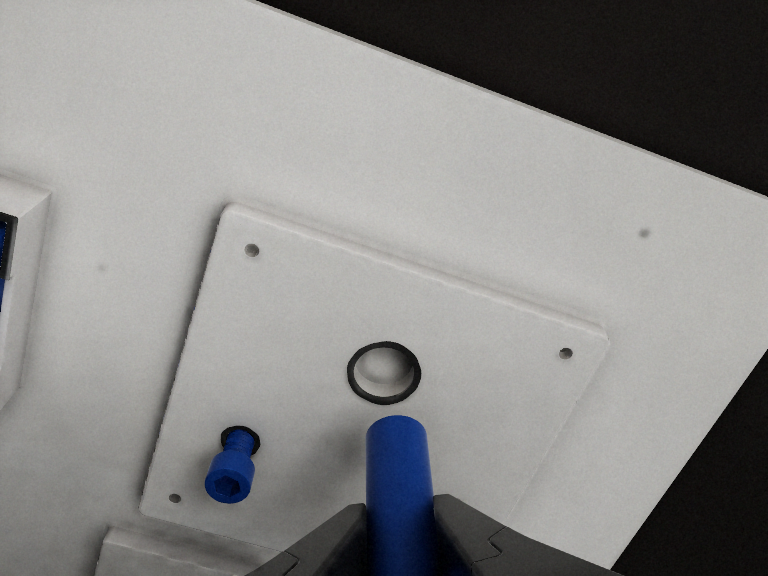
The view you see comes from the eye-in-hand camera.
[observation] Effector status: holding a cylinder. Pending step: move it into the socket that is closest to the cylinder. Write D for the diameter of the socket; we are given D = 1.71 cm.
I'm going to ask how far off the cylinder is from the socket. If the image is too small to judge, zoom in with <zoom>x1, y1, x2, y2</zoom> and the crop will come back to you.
<zoom>210, 206, 580, 576</zoom>
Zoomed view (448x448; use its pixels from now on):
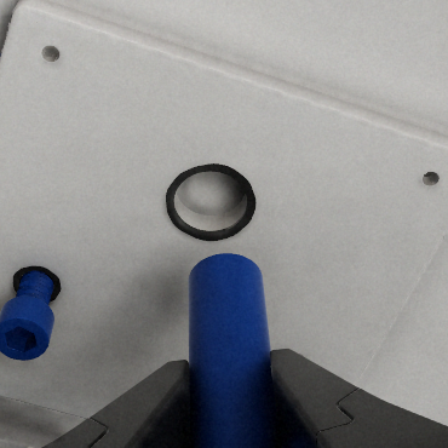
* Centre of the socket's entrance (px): (210, 202)
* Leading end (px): (225, 279)
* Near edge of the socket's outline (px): (210, 171)
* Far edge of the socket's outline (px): (210, 233)
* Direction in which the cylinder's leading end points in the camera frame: [-0.03, -0.53, 0.85]
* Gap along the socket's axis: 19.9 mm
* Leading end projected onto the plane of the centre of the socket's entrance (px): (224, 226)
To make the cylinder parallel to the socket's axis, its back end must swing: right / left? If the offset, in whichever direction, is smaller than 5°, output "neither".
neither
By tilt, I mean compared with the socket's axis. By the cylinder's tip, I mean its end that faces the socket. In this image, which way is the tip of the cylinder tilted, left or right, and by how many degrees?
Left, 2 degrees
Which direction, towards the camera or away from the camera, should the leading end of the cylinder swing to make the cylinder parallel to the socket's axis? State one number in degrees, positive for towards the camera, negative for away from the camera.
-5
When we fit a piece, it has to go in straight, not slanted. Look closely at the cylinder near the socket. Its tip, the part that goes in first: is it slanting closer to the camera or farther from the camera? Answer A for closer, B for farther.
A
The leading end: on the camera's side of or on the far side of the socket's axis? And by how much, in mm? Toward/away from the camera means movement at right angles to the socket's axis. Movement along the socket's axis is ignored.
Far side, 6.7 mm
